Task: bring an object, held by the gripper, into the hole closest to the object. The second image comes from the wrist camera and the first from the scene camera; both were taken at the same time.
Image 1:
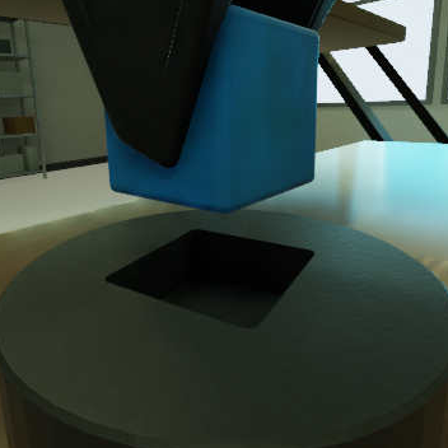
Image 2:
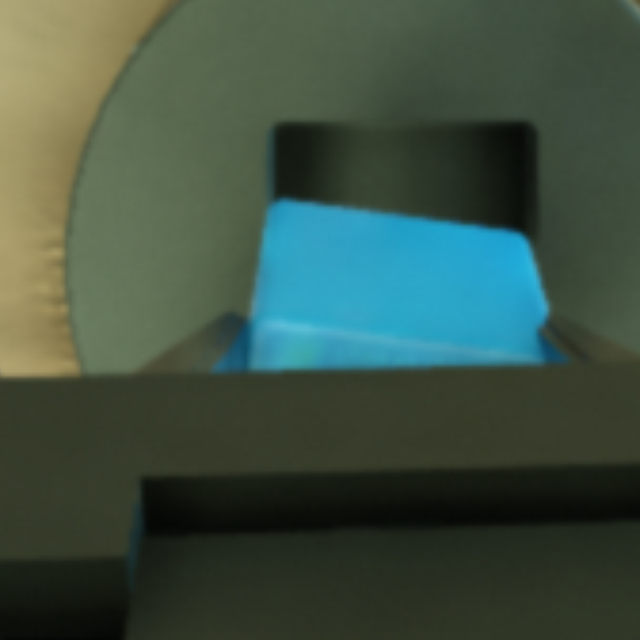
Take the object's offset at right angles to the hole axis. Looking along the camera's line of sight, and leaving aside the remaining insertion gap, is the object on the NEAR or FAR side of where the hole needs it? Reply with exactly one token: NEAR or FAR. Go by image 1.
NEAR
